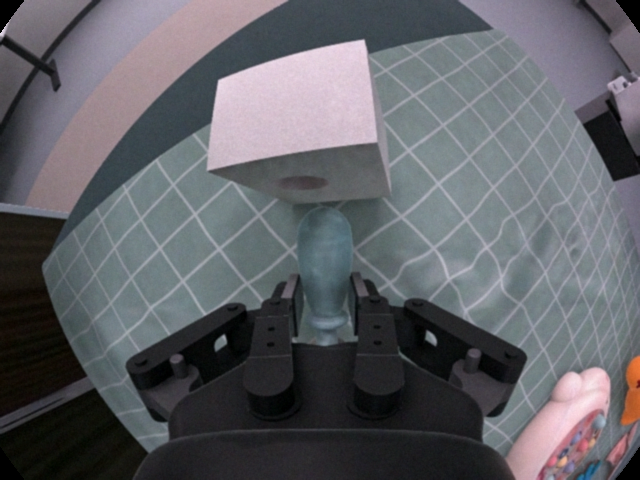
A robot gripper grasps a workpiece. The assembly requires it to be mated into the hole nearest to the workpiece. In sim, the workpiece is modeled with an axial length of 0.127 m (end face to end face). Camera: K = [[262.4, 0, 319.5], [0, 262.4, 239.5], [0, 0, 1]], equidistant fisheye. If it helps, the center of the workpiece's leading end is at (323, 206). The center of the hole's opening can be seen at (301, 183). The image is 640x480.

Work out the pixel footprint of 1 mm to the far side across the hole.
0.5

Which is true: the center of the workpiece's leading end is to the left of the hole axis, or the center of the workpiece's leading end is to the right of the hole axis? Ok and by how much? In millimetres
Right, 12 mm

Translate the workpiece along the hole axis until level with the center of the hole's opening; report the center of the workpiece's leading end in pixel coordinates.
(323, 181)

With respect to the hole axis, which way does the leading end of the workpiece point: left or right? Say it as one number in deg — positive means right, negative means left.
-1

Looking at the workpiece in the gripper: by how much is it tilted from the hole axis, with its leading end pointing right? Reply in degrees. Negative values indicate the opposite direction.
-1

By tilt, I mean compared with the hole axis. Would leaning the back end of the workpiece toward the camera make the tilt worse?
No

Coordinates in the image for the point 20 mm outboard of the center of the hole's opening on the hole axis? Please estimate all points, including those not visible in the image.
(302, 217)

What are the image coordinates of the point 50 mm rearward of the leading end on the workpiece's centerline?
(325, 293)

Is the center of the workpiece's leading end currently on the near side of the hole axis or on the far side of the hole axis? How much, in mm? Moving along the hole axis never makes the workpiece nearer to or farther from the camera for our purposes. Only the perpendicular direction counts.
Near side, 3 mm

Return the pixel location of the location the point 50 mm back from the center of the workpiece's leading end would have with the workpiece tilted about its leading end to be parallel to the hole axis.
(325, 295)

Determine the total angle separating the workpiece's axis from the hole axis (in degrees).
7 degrees
